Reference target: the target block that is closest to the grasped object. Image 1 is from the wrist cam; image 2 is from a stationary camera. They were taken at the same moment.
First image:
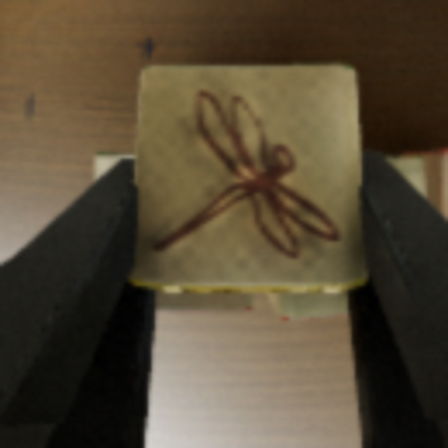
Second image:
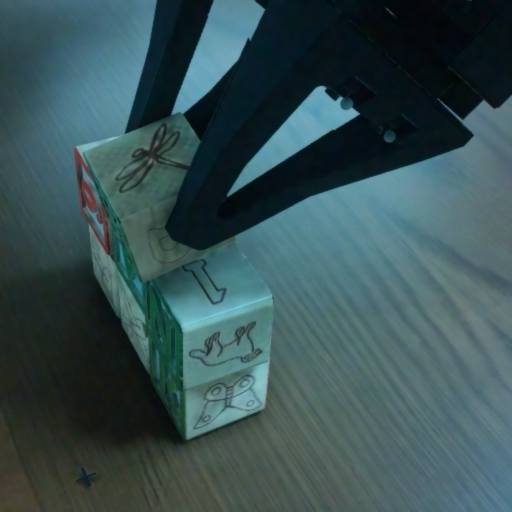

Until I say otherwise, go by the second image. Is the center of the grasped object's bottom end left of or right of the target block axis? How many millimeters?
left, 10.9 mm
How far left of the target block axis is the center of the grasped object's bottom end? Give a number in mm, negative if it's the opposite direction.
10.9
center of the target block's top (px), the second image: (207, 279)
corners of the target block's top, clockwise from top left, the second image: (141, 262), (232, 236), (275, 296), (179, 327)
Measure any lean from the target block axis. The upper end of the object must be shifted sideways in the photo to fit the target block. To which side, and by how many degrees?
Right, 10°
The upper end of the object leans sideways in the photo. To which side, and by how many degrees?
Left, 10°
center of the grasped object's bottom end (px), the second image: (170, 230)
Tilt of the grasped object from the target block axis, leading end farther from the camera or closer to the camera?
farther
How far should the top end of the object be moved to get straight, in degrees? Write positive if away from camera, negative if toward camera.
+10°
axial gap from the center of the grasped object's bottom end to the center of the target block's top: 9.8 mm
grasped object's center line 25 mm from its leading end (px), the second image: (153, 173)
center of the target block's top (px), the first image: (172, 234)
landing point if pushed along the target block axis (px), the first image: (249, 203)
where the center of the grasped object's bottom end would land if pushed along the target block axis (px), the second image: (171, 254)
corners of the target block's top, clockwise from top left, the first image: (95, 151), (251, 154), (253, 312), (95, 308)
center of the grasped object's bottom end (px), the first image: (253, 207)
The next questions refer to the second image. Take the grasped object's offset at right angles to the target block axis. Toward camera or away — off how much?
10.7 mm away from the camera.
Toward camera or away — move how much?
10.7 mm toward the camera.
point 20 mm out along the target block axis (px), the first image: (166, 247)
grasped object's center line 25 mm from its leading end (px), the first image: (248, 179)
